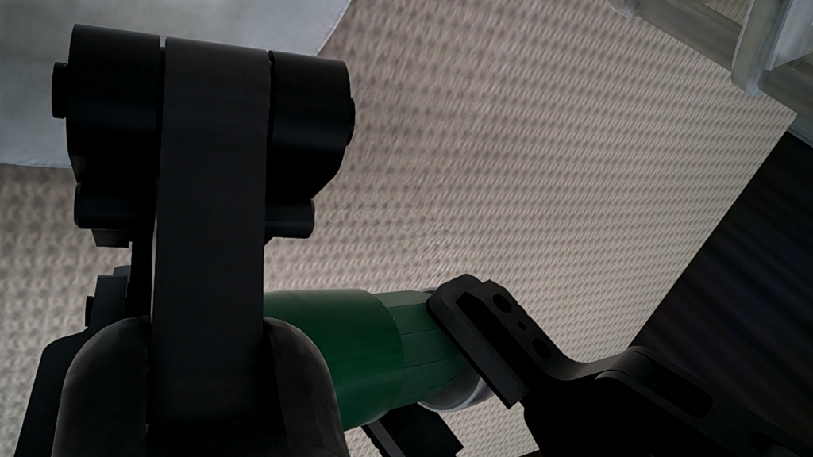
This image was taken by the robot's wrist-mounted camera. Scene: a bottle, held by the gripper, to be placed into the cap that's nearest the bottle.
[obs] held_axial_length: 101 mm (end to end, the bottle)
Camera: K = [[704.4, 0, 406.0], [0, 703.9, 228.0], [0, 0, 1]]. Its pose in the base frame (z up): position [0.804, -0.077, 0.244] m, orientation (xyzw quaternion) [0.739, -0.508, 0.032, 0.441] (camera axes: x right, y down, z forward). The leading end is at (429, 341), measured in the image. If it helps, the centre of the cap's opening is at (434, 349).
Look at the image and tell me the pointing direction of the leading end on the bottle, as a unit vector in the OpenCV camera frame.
[0.67, 0.00, 0.74]
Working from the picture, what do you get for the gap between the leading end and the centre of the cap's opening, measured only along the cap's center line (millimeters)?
2
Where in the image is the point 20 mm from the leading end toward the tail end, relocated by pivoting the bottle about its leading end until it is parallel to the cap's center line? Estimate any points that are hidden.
(384, 350)
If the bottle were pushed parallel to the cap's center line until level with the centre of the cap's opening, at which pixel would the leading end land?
(433, 340)
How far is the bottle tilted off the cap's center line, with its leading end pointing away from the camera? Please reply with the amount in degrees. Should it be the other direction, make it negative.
0
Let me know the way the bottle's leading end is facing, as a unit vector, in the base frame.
[0.03, -0.99, -0.12]
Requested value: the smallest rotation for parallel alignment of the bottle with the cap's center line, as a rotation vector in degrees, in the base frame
[0, 0, 0]
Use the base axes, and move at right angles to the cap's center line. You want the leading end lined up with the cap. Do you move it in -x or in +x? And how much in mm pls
2 mm -x
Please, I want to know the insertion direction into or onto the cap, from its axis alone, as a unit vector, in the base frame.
[0.03, -0.99, -0.12]
